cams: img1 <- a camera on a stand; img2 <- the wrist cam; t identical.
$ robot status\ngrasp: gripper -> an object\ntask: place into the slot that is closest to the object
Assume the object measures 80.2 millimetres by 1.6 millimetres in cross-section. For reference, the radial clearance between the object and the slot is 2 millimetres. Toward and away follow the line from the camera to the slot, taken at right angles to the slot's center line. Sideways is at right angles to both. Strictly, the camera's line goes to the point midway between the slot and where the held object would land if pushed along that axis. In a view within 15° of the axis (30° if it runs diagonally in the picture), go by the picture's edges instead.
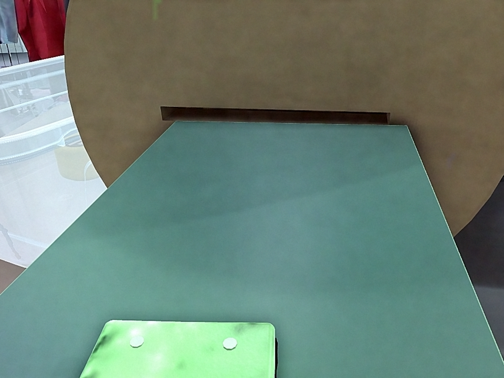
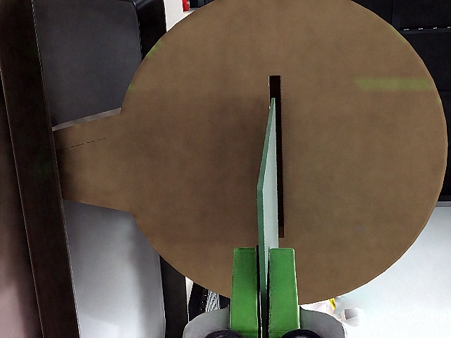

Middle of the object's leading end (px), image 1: x=285, y=125
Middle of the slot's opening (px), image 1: x=267, y=116
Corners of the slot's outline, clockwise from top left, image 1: x=160, y=106, x=390, y=112, x=388, y=128, x=162, y=120
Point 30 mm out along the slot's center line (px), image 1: x=246, y=147
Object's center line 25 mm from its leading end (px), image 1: x=275, y=154
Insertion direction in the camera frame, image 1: [0.24, -0.46, 0.85]
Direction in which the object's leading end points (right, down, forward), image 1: [0.18, -0.48, 0.86]
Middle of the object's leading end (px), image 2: x=275, y=177
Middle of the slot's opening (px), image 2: x=276, y=160
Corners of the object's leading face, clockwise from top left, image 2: x=271, y=97, x=274, y=97, x=278, y=249, x=275, y=249
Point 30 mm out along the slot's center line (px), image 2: x=276, y=177
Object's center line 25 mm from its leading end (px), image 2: x=273, y=196
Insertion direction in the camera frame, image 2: [0.10, -0.27, 0.96]
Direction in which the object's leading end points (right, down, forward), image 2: [0.12, -0.33, 0.94]
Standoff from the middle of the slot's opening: 5.6 mm
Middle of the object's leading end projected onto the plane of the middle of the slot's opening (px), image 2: x=275, y=174
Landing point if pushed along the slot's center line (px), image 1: x=288, y=120

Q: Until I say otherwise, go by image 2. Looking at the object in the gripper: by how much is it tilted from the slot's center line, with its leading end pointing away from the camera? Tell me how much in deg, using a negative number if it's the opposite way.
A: -3

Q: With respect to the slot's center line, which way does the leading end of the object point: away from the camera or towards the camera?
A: Towards

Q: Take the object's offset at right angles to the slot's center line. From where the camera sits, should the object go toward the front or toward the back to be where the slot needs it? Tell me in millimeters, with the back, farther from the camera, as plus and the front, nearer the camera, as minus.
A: -7.5 mm

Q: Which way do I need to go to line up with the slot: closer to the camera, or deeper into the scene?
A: Closer to the camera.

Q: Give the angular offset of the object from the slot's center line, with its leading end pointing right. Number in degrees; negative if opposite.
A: 1

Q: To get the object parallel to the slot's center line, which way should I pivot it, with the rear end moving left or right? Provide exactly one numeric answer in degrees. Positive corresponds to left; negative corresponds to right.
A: -1

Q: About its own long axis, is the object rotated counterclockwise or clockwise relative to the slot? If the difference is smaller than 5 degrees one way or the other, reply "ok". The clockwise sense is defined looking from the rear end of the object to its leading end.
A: ok

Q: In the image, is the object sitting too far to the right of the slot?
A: No
